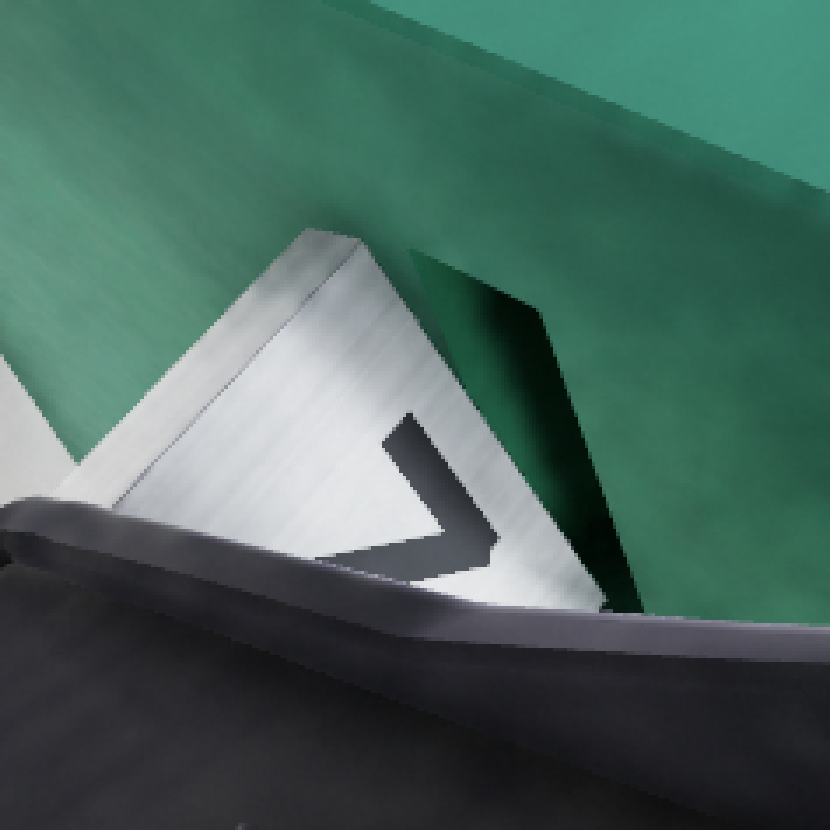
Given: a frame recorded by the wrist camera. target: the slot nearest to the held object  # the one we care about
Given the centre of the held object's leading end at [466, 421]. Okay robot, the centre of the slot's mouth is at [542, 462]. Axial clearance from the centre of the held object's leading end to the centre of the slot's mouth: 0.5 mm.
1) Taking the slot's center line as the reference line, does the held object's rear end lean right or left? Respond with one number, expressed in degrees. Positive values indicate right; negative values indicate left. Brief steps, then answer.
Leading end at [466, 421]
10 mm back along its center line: [368, 533]
If it were straight, that would be at [369, 534]
The difference has a component of 1.9 px left
At about 15.76 px/mm, that's 1.9 / 15.76 = 0.1 mm
Its rear end leans asin(0.1 / 10) = 1° that way, so its leading end points right
So: -1

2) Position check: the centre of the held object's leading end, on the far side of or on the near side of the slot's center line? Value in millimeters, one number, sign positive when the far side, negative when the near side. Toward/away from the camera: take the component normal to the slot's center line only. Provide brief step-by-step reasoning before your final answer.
Leading end at [466, 421], slot at [542, 462]
Gap along the axis ≈ 0.5 mm
Pushed straight in, it lands at [471, 416]
Its miss has a component of 10.7 px to the far side
Scale that way ≈ 5.27 px/mm
Offset = 10.7 / 5.27 = 2.0 mm
So: 2.0

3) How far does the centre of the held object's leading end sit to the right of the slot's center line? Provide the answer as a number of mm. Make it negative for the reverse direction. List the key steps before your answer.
Leading end at [466, 421], slot at [542, 462]
Gap along the axis ≈ 0.5 mm
Pushed straight in, it lands at [471, 416]
Its miss has a component of 84.2 px left
Scale that way ≈ 15.47 px/mm
Offset = 84.2 / 15.47 = 5.4 mm
So: -5.4

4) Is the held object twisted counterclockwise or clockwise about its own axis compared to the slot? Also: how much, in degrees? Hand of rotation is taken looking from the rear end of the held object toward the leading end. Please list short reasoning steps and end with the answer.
Across its leading end, its midline runs from [334, 230] to [581, 588]
Matched to the slot, that would run from [398, 254] to [523, 560]
So it's rolled about 19° counterclockwise
So: 19° counterclockwise

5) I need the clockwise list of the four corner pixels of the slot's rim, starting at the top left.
[406, 244], [539, 309], [656, 645], [545, 581]

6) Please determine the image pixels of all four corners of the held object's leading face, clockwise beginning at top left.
[306, 224], [363, 236], [610, 599], [553, 578]

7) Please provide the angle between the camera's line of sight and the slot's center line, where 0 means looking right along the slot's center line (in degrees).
70

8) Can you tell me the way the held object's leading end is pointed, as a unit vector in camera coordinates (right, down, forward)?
[0.62, -0.71, 0.34]
